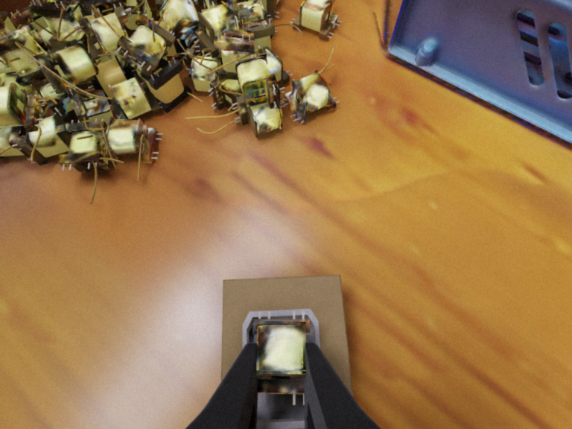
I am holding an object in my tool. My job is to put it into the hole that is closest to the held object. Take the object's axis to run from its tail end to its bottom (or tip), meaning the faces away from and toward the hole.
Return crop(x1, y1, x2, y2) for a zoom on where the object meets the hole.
crop(130, 179, 380, 429)
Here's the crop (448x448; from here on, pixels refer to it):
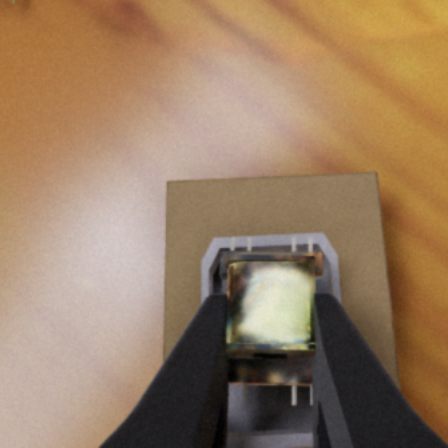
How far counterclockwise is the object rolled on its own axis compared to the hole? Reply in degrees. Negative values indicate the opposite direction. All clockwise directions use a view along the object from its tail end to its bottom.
-3
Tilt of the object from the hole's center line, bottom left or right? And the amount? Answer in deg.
0°
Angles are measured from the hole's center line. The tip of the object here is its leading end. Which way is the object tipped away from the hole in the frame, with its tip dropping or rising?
dropping
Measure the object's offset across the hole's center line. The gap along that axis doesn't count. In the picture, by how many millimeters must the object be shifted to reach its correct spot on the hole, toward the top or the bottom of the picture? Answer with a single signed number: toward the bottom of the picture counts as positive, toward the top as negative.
+2 mm
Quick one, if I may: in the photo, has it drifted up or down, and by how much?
Up, 2 mm
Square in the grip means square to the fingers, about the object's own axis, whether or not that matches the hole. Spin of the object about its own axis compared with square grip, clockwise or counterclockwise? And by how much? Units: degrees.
clockwise, 1°
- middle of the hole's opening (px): [272, 335]
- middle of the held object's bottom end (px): [270, 318]
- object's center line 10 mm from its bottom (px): [270, 306]
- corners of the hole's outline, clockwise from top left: [208, 248], [329, 242], [343, 431], [209, 438]
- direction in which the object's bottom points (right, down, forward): [-0.01, 0.51, 0.86]
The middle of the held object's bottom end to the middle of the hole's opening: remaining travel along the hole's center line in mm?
Unclear when looking along the axis: about 0 to 11 mm. A look from the side would settle it.
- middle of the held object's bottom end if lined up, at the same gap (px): [272, 333]
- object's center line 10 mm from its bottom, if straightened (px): [270, 314]
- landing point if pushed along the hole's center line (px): [271, 321]
